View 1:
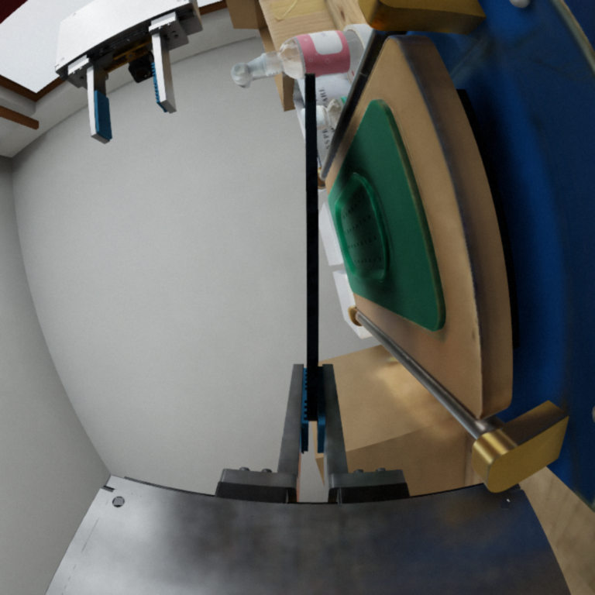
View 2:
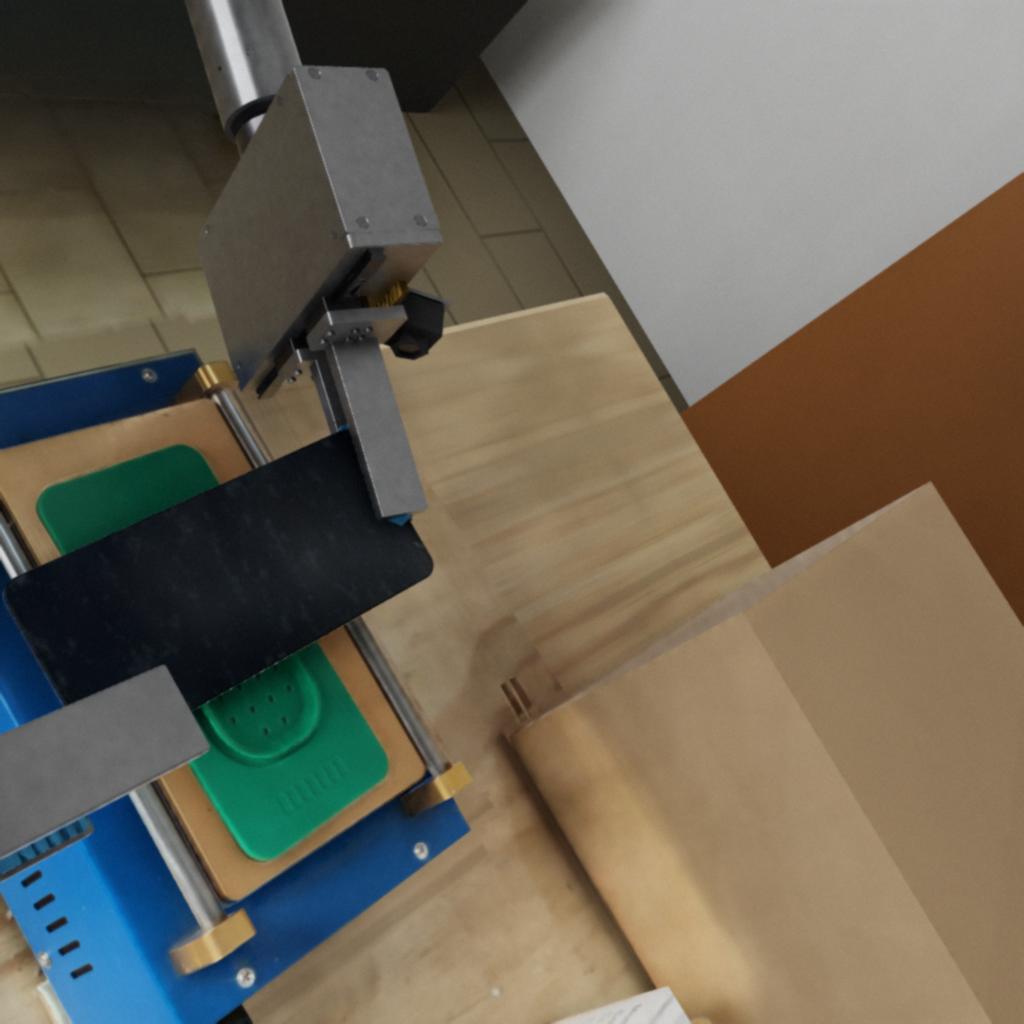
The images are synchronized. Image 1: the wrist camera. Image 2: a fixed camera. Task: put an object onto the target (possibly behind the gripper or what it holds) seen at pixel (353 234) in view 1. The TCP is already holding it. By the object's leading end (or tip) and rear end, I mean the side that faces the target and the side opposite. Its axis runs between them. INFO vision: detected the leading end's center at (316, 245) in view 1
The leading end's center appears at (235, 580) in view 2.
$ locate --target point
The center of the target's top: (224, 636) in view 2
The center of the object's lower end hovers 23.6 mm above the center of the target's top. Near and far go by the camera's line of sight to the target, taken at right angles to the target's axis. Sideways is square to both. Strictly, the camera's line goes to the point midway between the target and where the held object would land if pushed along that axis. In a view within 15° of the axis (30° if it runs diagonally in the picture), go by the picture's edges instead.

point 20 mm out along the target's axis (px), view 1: (320, 242)
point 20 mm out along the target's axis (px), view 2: (247, 617)
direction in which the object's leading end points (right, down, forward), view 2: [-0.48, 0.32, 0.82]
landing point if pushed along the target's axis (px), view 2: (208, 603)
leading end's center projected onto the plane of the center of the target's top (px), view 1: (360, 234)

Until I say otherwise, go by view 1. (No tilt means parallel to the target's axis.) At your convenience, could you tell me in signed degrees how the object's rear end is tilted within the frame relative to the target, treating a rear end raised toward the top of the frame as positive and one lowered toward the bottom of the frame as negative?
+14°

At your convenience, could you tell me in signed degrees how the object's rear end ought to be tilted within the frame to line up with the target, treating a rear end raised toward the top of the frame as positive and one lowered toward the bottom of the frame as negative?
-14°

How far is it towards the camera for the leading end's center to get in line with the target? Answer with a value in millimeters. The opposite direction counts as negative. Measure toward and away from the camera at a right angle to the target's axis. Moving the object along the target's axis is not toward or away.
-15.4

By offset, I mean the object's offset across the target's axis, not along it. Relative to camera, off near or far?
Near

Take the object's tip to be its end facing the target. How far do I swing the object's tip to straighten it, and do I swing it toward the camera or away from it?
3°, away from the camera

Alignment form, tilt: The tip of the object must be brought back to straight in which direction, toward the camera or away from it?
The tip must be brought back 3° away from the camera.

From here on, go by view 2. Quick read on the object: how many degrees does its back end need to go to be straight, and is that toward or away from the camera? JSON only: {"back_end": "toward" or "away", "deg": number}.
{"back_end": "away", "deg": 15}

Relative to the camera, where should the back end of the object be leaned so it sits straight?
Away from the camera
